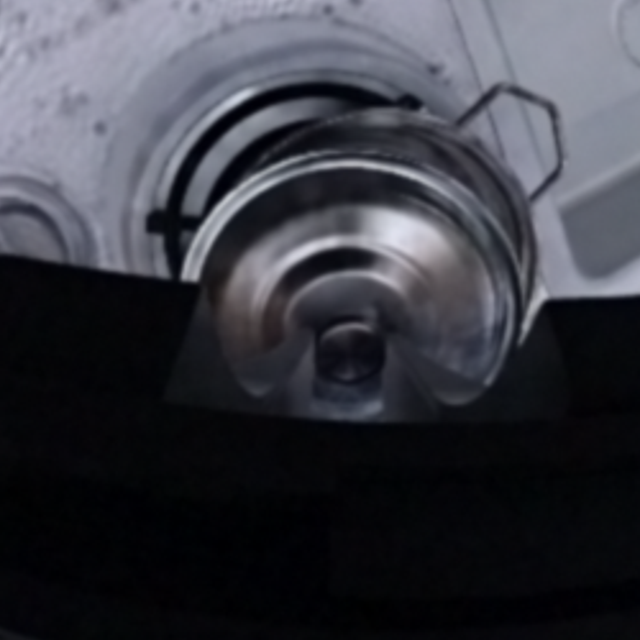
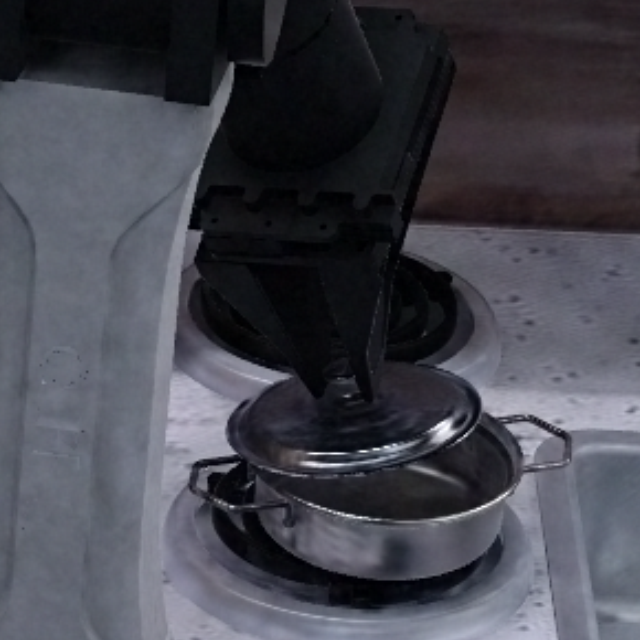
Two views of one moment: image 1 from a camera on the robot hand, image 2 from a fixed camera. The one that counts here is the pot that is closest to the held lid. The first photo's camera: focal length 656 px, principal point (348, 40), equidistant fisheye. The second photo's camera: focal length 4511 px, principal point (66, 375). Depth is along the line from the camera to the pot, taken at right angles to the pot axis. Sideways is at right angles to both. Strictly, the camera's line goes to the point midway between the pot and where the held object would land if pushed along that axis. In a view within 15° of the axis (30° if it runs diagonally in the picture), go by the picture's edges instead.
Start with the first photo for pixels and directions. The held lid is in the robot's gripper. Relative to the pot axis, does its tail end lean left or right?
Left
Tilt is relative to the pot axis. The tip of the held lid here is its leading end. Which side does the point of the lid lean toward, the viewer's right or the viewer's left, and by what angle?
The viewer's right, 10°
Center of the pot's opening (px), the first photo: (381, 285)
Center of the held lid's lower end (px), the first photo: (350, 318)
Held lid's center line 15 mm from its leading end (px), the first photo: (350, 341)
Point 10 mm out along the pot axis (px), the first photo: (389, 297)
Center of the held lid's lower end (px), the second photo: (353, 419)
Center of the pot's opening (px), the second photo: (384, 449)
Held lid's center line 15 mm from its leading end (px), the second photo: (349, 381)
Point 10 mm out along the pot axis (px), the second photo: (386, 425)
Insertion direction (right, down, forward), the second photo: [-0.05, 0.87, 0.48]
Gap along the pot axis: 12 mm
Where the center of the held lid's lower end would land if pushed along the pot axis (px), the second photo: (351, 448)
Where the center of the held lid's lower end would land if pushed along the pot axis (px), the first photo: (342, 303)
